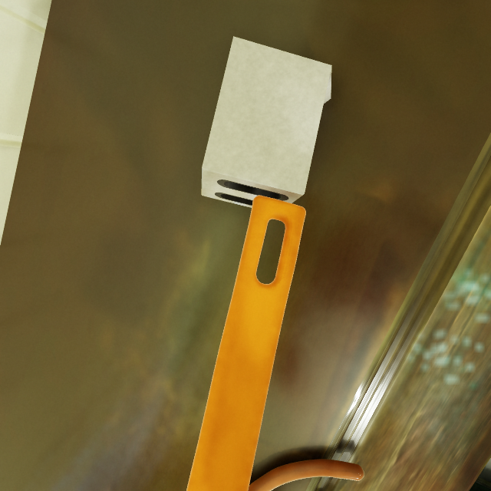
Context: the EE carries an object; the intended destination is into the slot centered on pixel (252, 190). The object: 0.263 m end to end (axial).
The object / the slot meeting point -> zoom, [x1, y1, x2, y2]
[160, 170, 390, 400]
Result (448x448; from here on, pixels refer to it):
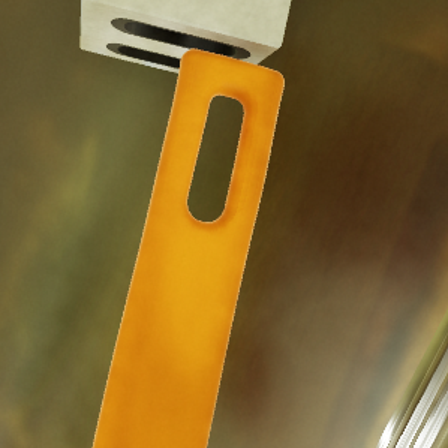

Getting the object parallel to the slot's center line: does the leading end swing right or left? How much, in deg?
0°

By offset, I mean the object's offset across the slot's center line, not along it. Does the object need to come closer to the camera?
No.

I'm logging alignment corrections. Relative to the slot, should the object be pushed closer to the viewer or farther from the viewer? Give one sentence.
It should be pushed farther from the viewer.

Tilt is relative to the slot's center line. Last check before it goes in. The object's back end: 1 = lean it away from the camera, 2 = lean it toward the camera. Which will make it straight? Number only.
1

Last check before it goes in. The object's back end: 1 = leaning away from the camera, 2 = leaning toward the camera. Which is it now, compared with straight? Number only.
2
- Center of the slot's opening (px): (180, 39)
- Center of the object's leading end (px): (235, 60)
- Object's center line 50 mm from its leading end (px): (181, 309)
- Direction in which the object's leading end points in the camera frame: [0.22, -0.95, 0.23]
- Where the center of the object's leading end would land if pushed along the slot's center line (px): (239, 42)
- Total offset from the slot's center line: 14.4 mm
